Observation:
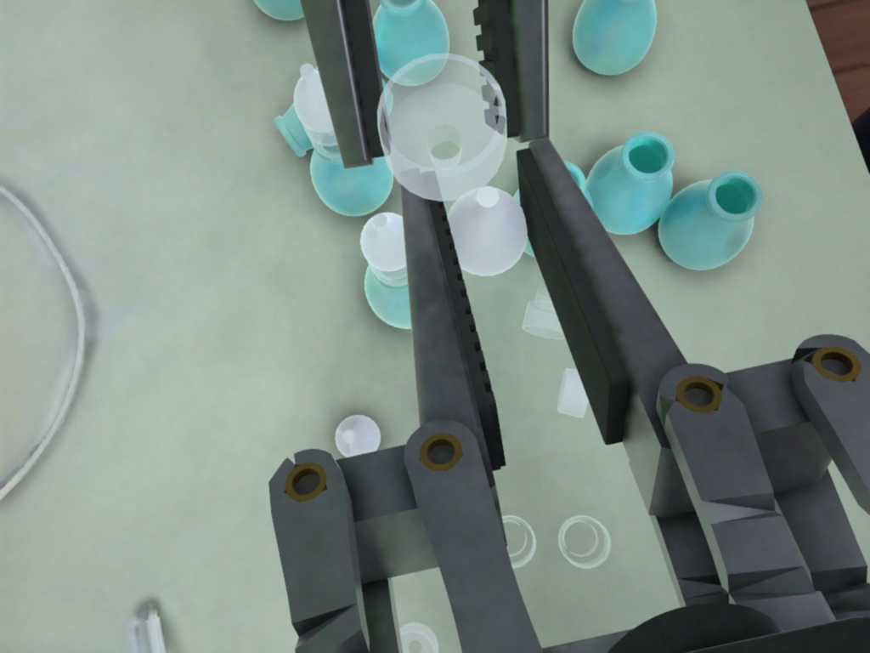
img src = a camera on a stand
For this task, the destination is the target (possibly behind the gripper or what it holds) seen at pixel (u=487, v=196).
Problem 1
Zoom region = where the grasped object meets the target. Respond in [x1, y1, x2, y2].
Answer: [380, 70, 540, 230]
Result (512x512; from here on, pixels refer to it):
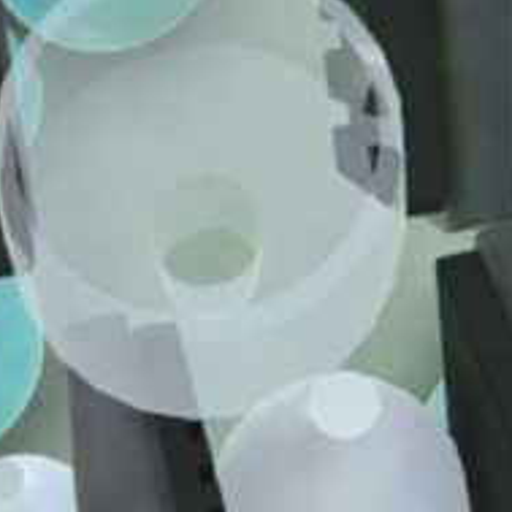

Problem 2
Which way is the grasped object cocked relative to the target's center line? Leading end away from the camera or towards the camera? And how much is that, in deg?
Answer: away, 4 degrees

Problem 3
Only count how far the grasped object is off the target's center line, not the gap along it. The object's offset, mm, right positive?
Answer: -7.5 mm

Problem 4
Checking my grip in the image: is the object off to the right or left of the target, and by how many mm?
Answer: Left, 7.5 mm
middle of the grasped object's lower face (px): (210, 273)
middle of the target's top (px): (343, 404)
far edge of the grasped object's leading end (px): (209, 225)
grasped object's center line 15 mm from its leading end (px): (197, 156)
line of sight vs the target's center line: 21 degrees
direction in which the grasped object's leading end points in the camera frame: [0.06, 0.12, 0.99]
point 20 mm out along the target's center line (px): (350, 268)
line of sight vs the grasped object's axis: 21 degrees
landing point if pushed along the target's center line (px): (225, 415)
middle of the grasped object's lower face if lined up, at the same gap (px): (350, 260)
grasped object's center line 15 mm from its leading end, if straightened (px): (197, 137)
